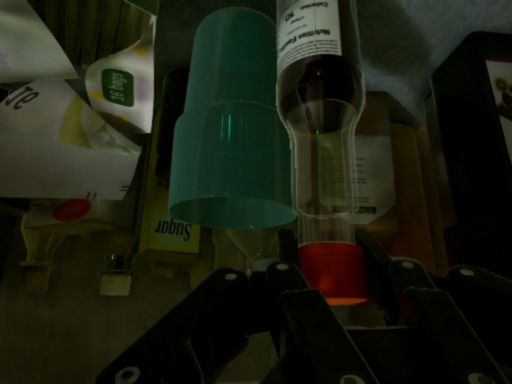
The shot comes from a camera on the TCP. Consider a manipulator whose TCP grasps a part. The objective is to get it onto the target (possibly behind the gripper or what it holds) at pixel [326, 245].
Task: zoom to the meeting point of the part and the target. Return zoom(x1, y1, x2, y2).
zoom(230, 220, 360, 350)
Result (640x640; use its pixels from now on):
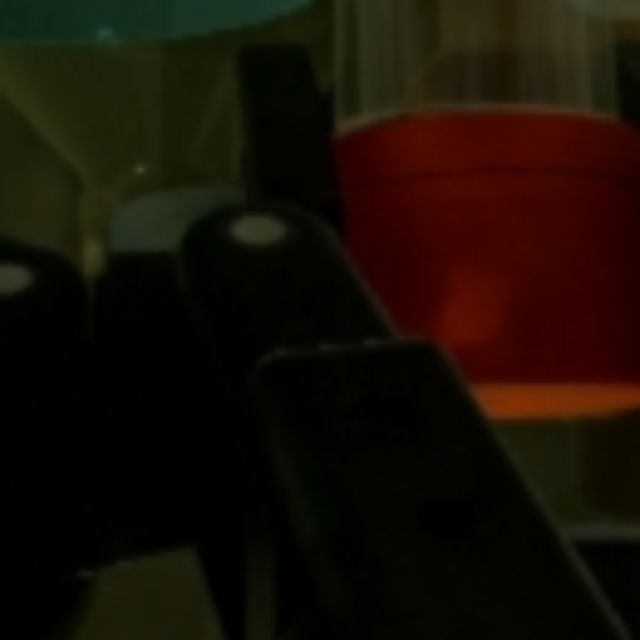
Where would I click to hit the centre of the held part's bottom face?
(471, 152)
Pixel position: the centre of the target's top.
(475, 127)
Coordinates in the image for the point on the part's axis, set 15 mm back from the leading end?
(487, 316)
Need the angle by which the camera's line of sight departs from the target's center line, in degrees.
81
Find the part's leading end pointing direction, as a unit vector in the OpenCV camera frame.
[-0.01, -0.92, 0.40]
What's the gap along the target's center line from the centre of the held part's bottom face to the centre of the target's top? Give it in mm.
2.4 mm
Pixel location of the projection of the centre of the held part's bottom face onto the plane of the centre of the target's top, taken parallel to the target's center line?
(470, 126)
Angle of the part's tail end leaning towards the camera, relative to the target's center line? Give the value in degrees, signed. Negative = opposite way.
5
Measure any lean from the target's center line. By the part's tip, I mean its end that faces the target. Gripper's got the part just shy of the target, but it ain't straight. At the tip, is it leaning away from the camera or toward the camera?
Away
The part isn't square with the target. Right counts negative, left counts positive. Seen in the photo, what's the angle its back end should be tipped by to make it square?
3°
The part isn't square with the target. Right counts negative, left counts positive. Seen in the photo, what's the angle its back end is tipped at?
-3°
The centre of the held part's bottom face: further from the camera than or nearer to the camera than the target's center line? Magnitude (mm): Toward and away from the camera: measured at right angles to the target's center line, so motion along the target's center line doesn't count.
Hard to tell from this view: probably between 4.0 mm nearer and 9.0 mm further. A closer look or another angle would help.
